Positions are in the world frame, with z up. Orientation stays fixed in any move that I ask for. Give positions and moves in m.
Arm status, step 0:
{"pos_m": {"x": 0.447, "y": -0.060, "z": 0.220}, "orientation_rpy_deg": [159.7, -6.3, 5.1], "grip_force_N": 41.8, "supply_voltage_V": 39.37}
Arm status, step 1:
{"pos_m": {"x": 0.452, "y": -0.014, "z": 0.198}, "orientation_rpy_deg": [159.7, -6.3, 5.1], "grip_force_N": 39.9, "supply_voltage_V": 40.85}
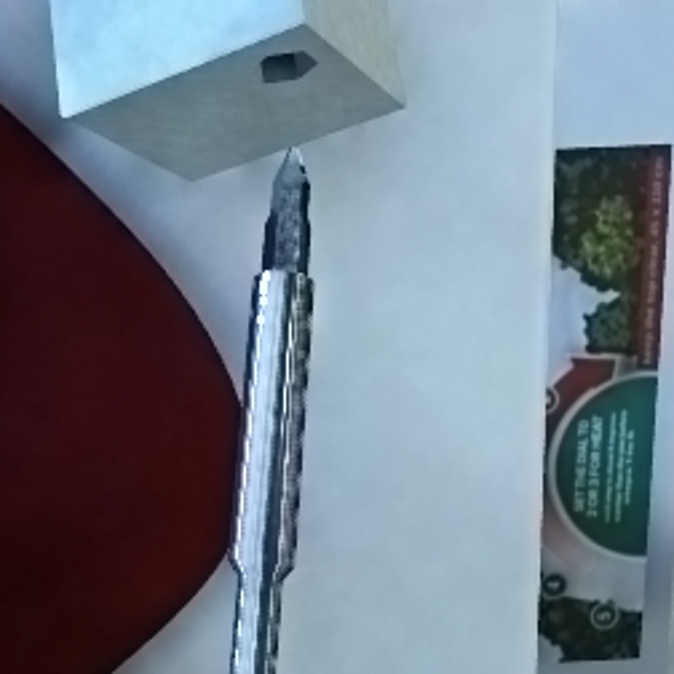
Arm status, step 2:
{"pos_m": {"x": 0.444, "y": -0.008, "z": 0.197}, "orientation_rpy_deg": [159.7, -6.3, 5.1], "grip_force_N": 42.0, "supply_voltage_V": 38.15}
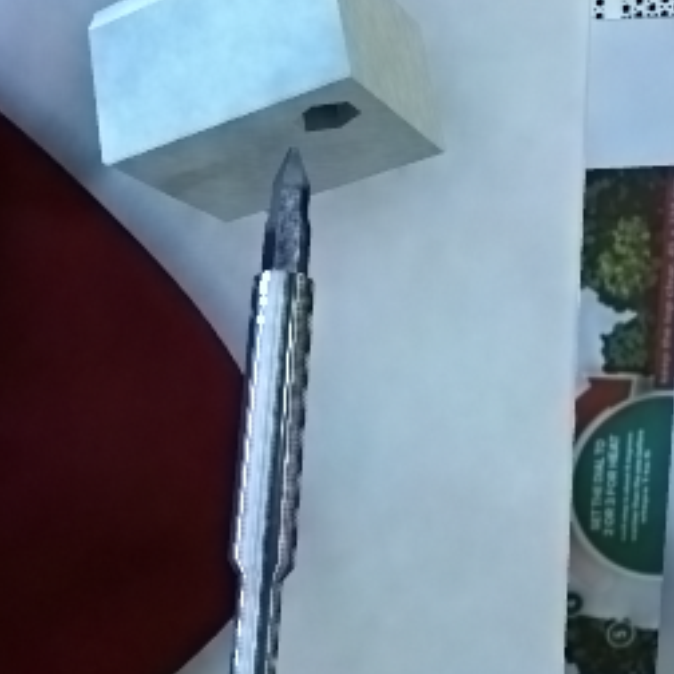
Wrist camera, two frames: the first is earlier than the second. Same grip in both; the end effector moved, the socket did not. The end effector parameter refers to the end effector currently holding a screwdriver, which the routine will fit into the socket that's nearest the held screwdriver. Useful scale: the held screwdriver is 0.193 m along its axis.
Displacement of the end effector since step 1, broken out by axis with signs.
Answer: {"x": -0.008, "y": 0.006, "z": -0.001}

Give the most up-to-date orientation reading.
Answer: [159.7, -6.3, 5.1]
